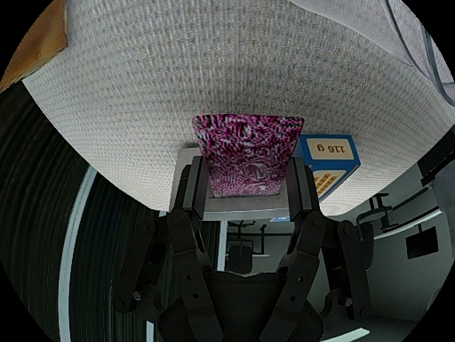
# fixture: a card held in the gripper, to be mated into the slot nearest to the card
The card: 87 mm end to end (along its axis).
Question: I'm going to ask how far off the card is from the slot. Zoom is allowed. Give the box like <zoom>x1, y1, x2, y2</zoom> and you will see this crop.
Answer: <zoom>170, 90, 310, 230</zoom>
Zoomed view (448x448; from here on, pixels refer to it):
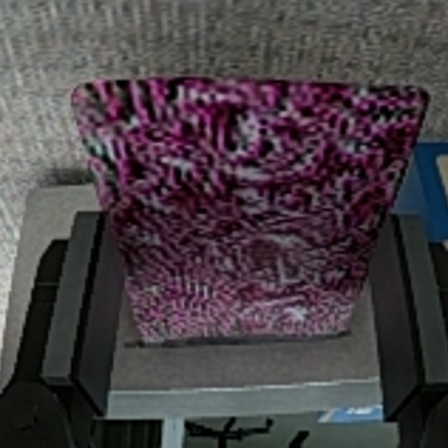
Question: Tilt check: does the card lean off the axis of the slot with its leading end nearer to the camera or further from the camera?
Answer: nearer
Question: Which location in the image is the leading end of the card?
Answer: (245, 336)
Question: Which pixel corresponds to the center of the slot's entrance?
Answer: (238, 339)
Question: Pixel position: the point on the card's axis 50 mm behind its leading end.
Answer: (249, 228)
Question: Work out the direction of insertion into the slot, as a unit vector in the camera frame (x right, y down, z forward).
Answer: [0.09, 0.51, 0.86]
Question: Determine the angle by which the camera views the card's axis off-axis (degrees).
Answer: 25.3°
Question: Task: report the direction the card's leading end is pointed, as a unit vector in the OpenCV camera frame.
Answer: [0.08, 0.55, 0.83]
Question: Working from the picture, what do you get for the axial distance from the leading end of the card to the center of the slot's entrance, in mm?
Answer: 2.0 mm
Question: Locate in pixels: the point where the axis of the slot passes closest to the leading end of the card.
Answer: (238, 336)
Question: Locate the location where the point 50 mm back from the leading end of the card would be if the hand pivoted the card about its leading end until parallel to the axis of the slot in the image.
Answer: (248, 240)
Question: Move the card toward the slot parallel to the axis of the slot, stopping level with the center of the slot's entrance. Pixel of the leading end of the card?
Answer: (244, 339)
